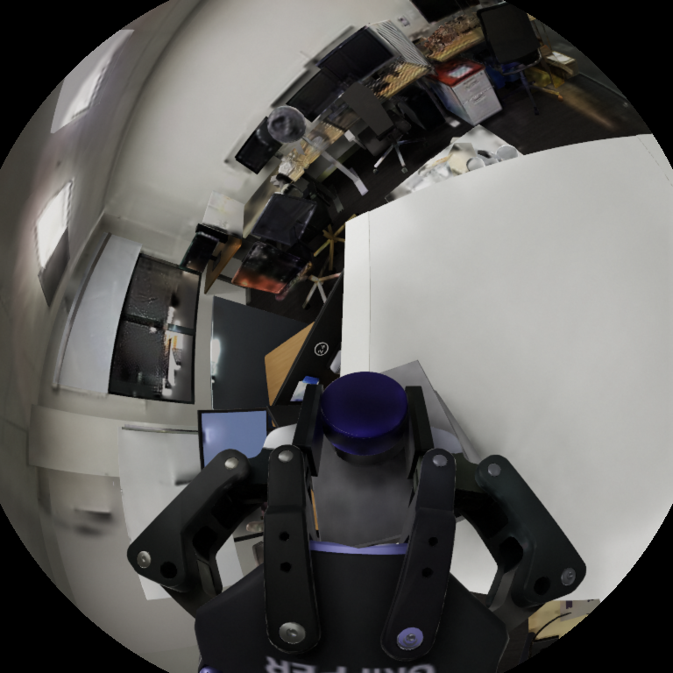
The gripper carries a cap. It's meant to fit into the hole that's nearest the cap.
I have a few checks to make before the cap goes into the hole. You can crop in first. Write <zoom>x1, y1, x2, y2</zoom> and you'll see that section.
<zoom>260, 340, 430, 510</zoom>
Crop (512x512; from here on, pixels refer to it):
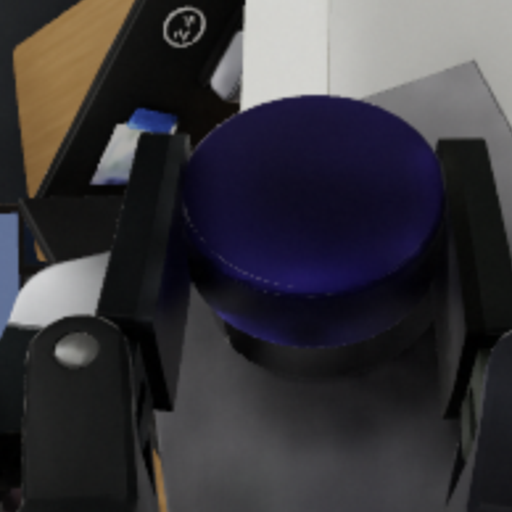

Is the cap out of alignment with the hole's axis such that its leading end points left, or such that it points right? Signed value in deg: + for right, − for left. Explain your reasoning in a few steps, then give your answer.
Leading end at [312, 242]
10 mm back along its center line: [313, 205]
If it were straight, that would be at [299, 210]
The difference has a component of 14.7 px right
At about 6.55 px/mm, that's 14.7 / 6.55 = 2.2 mm
Its rear end leans asin(2.2 / 10) = 13° that way, so its leading end points left
Final answer: -13

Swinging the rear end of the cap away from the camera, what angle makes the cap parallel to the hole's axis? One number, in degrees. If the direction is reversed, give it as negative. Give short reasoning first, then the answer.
Leading end at [312, 242]
10 mm back along its center line: [313, 205]
If it were straight, that would be at [299, 210]
The difference has a component of 0.9 px away from the camera
At about 5.3 px/mm, that's 0.9 / 5.3 = 0.2 mm
Its rear end leans asin(0.2 / 10) = 1° that way, so its leading end points toward the camera
Final answer: -1

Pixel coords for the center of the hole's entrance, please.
[326, 266]

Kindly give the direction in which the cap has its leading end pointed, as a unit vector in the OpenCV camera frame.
[0.06, 0.81, 0.59]

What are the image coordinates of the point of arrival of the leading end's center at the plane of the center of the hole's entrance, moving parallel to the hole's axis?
[322, 267]

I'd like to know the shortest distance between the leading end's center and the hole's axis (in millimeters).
0.8 mm
